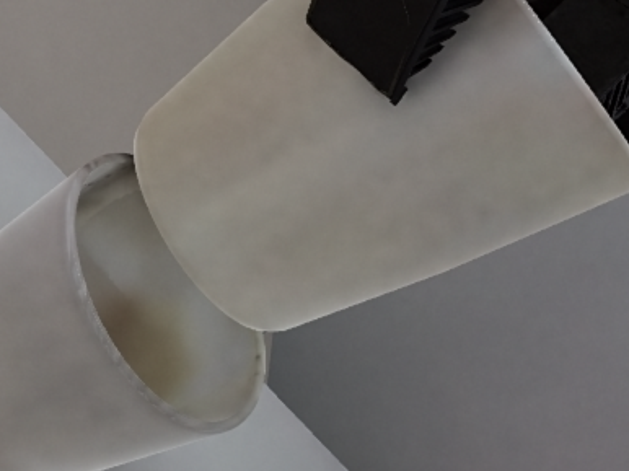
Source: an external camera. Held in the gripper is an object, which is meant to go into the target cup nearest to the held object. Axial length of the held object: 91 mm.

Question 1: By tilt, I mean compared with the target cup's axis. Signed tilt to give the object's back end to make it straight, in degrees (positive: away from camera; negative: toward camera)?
-3°

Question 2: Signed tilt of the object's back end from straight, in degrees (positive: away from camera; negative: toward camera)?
+3°

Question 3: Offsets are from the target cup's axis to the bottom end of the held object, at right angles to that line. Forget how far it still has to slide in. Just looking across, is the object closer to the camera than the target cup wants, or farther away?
farther away

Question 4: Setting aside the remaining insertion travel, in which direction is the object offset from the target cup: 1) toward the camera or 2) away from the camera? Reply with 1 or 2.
2

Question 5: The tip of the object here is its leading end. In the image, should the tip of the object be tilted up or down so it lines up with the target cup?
up

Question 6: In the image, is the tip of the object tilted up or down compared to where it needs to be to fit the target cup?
down

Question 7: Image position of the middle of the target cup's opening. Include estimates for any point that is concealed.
(176, 280)

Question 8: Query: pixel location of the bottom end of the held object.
(210, 220)

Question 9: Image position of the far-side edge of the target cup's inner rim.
(230, 248)

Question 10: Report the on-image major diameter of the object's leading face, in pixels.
245 px

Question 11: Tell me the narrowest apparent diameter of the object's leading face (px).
98 px

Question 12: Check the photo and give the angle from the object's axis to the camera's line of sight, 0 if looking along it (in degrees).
66°

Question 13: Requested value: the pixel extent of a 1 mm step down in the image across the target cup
3.7

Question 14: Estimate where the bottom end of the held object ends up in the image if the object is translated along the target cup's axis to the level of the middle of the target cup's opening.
(163, 247)

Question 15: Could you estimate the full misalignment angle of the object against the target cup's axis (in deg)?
4°
